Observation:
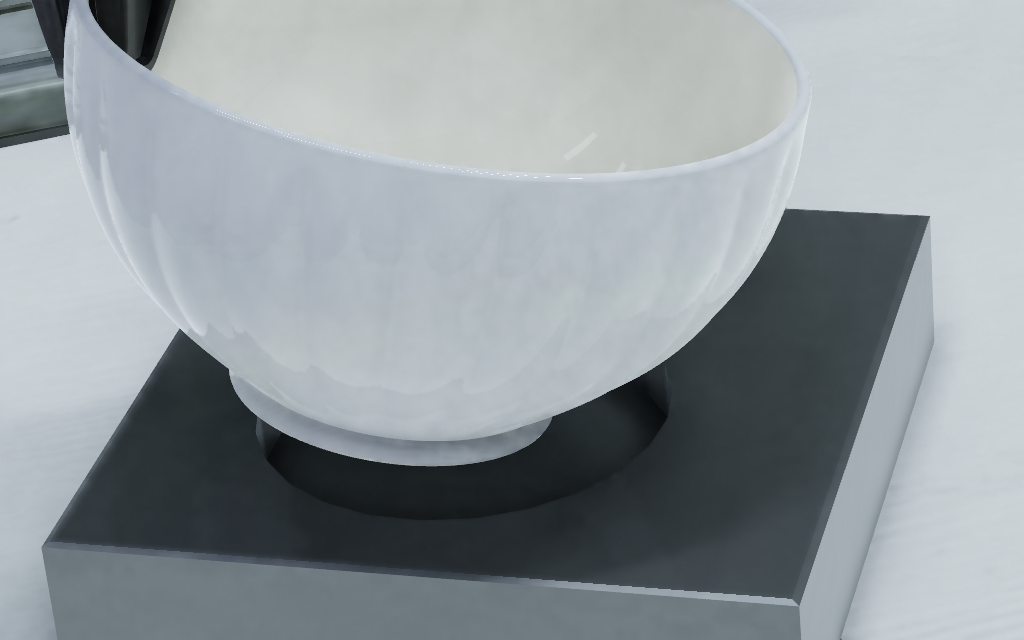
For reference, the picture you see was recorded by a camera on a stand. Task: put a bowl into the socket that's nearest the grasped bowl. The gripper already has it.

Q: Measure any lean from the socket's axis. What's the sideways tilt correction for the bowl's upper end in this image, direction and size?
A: Left, 13°
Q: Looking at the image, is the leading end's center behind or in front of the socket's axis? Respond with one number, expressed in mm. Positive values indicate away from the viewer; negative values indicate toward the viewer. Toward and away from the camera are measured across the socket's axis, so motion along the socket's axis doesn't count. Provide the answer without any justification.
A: -11
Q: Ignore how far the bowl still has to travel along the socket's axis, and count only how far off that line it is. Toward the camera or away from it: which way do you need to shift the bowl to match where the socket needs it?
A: Away
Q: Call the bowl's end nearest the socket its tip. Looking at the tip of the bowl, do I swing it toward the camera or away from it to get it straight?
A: Away
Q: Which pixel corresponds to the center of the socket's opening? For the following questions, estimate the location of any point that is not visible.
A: (463,404)
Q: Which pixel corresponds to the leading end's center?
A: (391,390)
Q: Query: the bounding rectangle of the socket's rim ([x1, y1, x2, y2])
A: [256, 298, 670, 520]
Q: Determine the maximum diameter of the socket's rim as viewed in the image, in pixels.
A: 416 px
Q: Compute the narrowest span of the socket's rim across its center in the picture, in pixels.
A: 218 px
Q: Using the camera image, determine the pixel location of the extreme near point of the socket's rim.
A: (477,517)
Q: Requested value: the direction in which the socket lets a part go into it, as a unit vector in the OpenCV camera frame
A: [0.08, 0.86, 0.51]
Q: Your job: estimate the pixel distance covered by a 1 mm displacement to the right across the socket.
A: 5.8
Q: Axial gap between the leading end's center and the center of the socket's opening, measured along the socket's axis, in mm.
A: 11 mm
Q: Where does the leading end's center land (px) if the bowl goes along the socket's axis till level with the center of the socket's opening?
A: (397,444)
